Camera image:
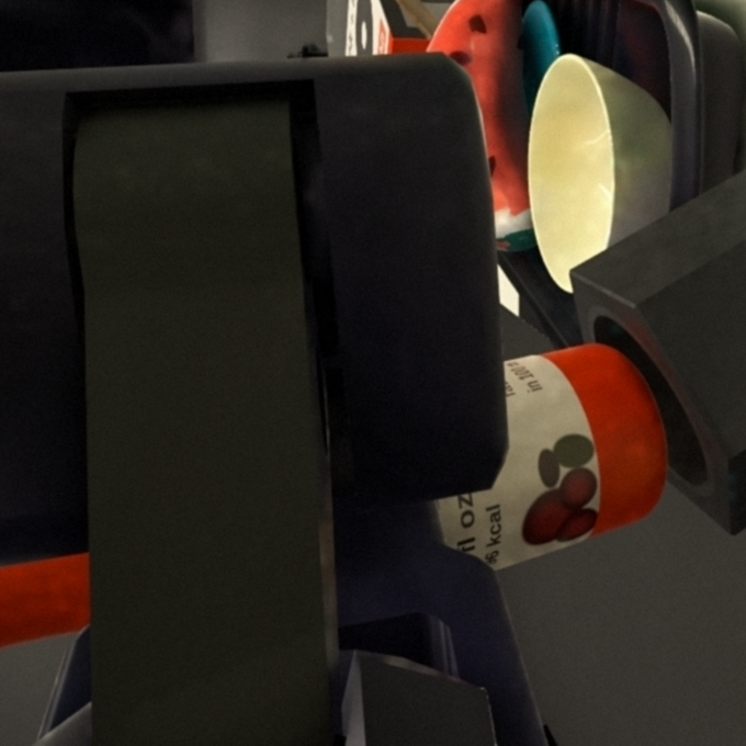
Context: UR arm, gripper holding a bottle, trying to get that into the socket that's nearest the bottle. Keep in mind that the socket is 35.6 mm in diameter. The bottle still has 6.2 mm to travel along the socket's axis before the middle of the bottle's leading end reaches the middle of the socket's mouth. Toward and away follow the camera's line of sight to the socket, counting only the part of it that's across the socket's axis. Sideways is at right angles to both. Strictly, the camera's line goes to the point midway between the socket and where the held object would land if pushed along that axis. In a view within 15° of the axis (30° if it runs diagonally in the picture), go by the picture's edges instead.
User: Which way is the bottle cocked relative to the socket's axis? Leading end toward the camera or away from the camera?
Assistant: away
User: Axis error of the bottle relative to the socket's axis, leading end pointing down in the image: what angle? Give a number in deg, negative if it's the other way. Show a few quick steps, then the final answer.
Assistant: Leading end at (624, 426)
50 mm back along its center line: (353, 501)
If it were straight, that would be at (376, 584)
The difference has a component of 79.8 px up in the image
At about 6.33 px/mm, that's 79.8 / 6.33 = 12.6 mm
Its tail end leans asin(12.6 / 50) = 15° that way, so its leading end points down in the image
So: 15
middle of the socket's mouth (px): (647, 400)
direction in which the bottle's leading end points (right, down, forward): [0.88, -0.13, 0.46]
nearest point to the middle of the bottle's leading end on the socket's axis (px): (618, 418)
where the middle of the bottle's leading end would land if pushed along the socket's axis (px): (652, 408)
